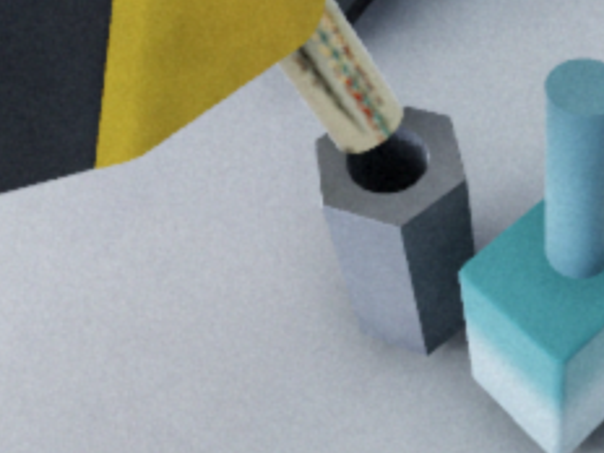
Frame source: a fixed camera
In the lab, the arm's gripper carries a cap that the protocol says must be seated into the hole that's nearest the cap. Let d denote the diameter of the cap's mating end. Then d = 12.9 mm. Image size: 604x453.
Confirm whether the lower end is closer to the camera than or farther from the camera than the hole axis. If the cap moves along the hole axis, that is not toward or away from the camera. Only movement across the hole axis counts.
Farther

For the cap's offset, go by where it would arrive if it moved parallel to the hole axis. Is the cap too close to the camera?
No.

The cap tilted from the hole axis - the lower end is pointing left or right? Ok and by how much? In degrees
18.8° right

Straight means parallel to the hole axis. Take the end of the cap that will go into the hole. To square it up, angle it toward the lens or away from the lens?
Away from the lens
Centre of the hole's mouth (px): [387, 159]
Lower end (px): [369, 125]
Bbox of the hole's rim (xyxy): [346, 126, 429, 193]
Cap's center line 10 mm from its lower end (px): [338, 81]
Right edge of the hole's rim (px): [428, 150]
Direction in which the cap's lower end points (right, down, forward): [0.52, 0.74, 0.42]
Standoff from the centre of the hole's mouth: 6.1 mm
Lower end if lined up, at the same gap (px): [382, 136]
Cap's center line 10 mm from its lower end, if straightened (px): [360, 85]
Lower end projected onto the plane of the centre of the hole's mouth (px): [374, 148]
